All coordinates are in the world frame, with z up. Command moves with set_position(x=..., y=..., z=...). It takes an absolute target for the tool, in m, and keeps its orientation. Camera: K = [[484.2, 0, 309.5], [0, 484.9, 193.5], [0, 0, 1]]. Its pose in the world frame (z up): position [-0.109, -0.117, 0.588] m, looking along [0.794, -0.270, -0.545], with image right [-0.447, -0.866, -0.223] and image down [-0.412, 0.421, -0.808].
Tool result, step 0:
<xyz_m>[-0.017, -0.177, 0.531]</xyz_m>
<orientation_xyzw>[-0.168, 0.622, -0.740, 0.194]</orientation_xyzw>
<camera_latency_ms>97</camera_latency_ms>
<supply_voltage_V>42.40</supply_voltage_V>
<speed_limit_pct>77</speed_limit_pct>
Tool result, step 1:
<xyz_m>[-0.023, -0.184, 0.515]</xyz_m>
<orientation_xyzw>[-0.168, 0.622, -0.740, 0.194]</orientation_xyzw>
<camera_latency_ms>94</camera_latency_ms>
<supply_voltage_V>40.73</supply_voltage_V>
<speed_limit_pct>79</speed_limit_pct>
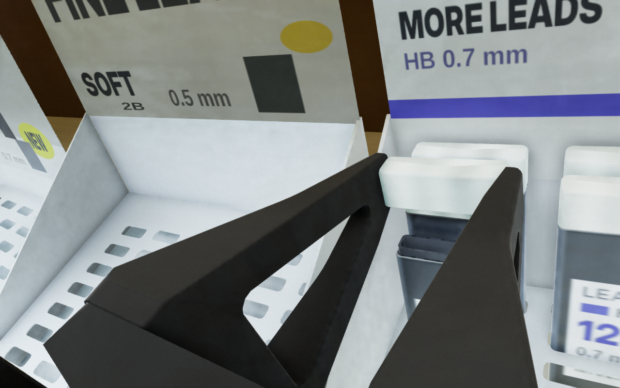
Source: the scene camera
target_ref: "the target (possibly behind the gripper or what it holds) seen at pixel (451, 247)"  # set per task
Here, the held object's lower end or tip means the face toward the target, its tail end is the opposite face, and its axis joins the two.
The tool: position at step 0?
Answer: [-0.017, -0.177, 0.531]
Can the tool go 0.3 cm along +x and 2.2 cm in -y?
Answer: set_position(x=-0.020, y=-0.206, z=0.515)
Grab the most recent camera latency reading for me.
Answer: 94 ms
